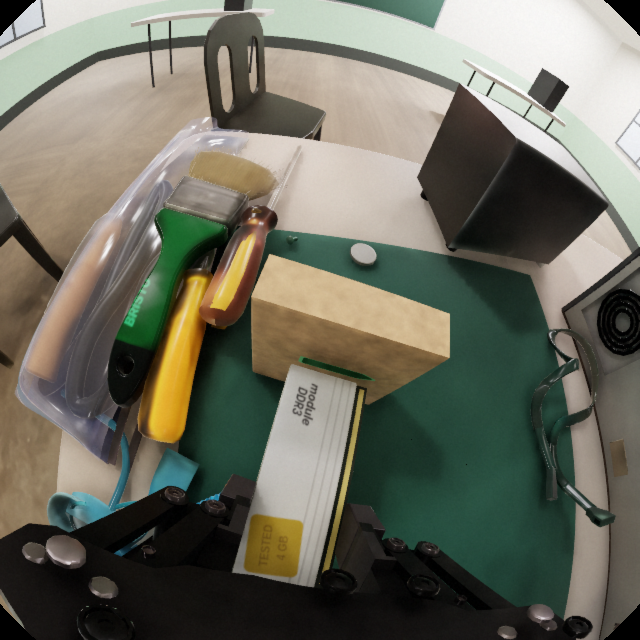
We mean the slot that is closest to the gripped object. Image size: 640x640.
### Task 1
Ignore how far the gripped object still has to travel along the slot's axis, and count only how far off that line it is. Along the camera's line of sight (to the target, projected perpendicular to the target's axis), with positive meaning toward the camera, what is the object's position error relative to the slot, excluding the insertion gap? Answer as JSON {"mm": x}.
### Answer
{"mm": 13.1}
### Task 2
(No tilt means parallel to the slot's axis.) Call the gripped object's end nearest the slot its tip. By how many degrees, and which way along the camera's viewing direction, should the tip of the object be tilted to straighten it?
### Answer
6.8° toward the camera
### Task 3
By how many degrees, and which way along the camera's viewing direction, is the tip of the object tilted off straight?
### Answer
6.8° away from the camera
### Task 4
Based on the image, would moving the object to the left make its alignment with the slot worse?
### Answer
Yes
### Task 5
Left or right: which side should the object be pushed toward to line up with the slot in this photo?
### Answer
right
